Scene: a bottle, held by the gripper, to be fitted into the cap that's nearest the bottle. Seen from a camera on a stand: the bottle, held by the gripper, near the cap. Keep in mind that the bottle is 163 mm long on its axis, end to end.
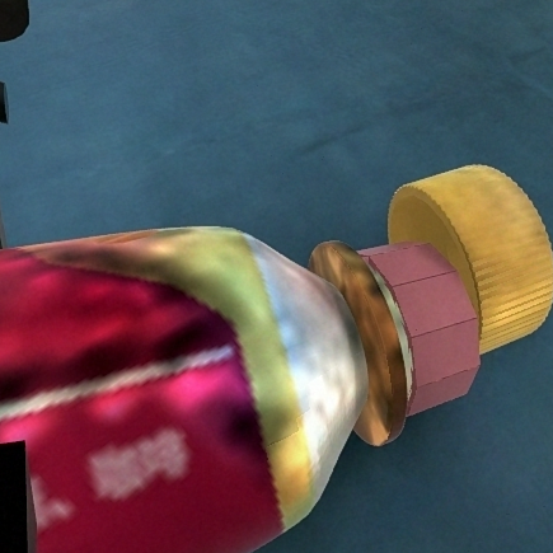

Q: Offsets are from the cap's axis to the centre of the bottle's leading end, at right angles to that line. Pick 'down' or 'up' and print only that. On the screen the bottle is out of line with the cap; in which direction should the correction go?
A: up
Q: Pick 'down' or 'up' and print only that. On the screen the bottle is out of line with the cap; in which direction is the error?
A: down
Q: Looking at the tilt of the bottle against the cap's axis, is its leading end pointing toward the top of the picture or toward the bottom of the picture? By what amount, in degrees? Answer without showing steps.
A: down, 5°
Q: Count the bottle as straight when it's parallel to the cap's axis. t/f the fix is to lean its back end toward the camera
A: false
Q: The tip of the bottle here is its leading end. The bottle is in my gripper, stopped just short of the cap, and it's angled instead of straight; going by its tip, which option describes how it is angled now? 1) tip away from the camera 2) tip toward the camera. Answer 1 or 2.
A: 1
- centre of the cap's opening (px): (425, 275)
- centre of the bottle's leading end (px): (426, 319)
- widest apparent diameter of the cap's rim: 165 px
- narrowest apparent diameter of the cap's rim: 66 px
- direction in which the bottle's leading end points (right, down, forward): [0.91, -0.23, 0.35]
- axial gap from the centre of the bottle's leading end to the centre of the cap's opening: 0.40 cm
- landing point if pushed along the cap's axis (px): (443, 312)
